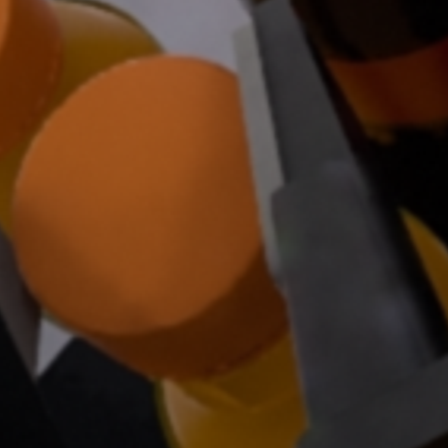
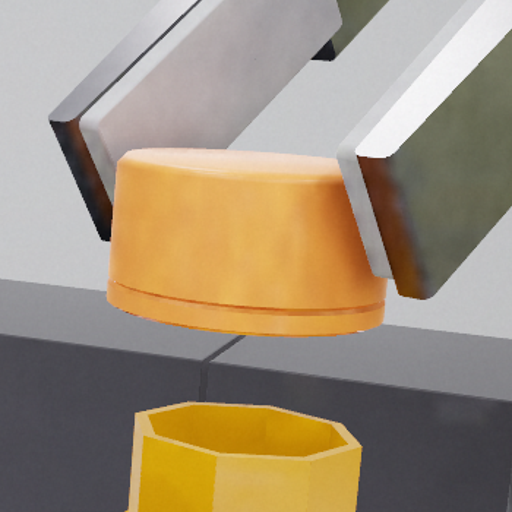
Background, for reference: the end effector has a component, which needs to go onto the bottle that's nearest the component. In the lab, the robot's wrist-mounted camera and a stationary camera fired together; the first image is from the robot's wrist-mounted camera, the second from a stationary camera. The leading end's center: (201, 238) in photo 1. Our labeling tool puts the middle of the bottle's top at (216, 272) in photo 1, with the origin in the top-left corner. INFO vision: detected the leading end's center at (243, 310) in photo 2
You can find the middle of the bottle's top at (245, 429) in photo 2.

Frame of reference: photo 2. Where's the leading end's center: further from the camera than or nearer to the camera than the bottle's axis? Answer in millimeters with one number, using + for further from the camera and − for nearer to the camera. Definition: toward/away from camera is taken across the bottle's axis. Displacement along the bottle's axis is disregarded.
2.8
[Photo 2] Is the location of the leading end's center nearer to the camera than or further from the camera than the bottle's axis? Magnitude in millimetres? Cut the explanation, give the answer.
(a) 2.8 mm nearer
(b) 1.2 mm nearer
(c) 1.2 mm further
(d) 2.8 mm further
d
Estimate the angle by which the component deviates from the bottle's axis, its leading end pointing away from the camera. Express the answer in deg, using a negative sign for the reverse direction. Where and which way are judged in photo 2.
0
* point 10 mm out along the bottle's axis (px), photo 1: (187, 248)
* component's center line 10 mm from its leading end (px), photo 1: (168, 211)
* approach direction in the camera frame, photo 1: [0.30, 0.52, 0.80]
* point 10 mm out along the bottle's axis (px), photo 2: (252, 346)
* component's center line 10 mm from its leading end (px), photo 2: (250, 226)
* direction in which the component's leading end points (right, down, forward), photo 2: [-0.06, 0.98, 0.18]
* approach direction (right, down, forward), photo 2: [-0.06, 0.98, 0.18]
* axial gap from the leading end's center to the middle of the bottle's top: 13.6 mm
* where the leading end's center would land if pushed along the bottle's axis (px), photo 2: (233, 422)
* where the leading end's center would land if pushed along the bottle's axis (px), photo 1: (240, 272)
